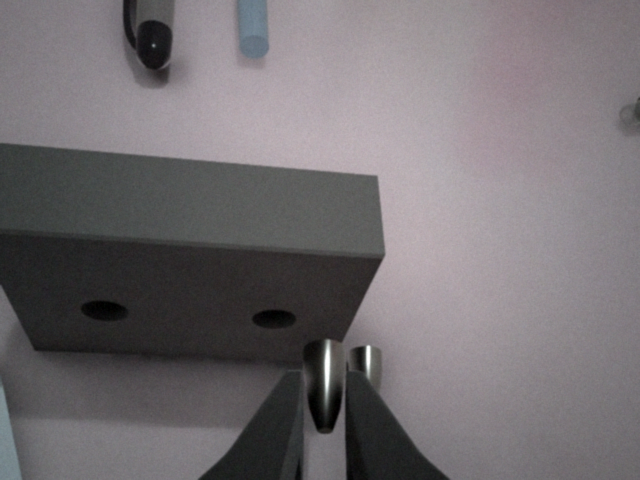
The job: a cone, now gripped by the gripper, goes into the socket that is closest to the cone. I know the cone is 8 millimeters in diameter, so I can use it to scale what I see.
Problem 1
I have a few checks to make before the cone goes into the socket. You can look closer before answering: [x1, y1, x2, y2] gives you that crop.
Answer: [240, 230, 490, 480]
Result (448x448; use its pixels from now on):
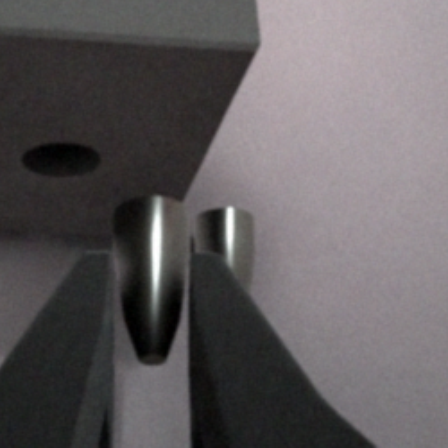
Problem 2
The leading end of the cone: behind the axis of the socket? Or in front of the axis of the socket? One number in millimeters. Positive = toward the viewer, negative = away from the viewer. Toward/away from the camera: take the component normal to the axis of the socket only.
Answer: +2
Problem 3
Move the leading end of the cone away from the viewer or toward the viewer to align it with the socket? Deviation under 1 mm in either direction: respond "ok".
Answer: away
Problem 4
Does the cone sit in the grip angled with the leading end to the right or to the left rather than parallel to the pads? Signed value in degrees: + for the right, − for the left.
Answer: 0
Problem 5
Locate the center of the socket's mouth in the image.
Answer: (61, 160)
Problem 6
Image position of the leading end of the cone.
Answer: (151, 212)
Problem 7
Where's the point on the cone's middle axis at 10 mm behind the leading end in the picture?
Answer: (152, 301)
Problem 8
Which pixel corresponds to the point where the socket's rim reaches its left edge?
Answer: (21, 161)
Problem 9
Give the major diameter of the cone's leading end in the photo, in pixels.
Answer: 76 px
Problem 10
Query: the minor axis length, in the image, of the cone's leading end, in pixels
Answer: 36 px
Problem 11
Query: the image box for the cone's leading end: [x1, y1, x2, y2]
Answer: [113, 193, 189, 229]
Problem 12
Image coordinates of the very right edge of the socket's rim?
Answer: (101, 159)
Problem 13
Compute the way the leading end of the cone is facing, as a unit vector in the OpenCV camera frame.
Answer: [-0.01, -0.79, 0.61]
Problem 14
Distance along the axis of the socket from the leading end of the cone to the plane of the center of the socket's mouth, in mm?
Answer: 7 mm
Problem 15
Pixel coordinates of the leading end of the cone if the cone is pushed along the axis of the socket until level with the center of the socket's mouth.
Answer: (149, 149)
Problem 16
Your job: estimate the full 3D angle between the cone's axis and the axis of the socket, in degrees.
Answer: 5 degrees
